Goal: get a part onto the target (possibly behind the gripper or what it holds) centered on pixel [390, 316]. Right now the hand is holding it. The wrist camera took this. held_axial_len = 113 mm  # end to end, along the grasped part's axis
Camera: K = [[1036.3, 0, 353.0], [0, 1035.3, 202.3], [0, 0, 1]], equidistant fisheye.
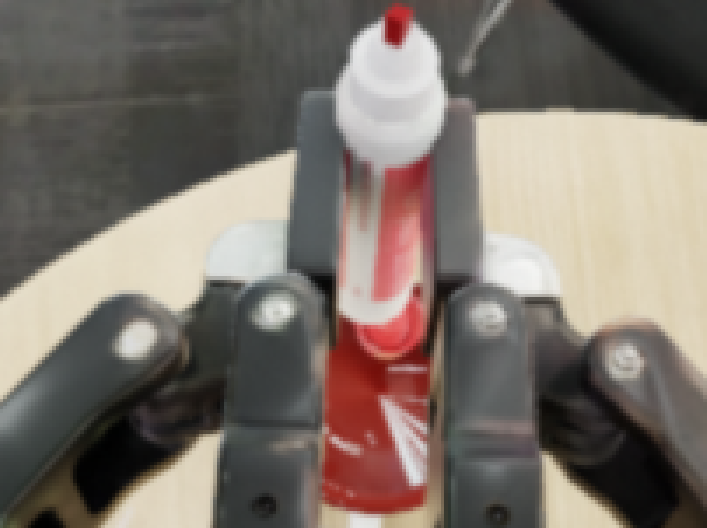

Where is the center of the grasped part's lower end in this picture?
(371, 289)
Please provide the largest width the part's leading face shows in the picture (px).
79
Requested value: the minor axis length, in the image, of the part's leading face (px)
74
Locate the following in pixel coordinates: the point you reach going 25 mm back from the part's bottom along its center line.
(375, 249)
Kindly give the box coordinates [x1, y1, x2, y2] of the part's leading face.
[331, 252, 410, 326]
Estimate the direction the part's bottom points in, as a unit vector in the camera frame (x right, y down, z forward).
[-0.02, 0.41, 0.91]
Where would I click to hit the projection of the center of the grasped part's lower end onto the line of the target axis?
(397, 288)
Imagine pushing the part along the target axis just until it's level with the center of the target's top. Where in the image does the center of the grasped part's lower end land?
(367, 317)
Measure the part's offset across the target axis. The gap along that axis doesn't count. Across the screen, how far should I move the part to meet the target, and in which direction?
6 mm to the right
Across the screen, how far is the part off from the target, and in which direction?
6 mm to the left
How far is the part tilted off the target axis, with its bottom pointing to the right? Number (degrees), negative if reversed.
0
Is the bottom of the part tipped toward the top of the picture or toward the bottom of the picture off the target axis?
Down
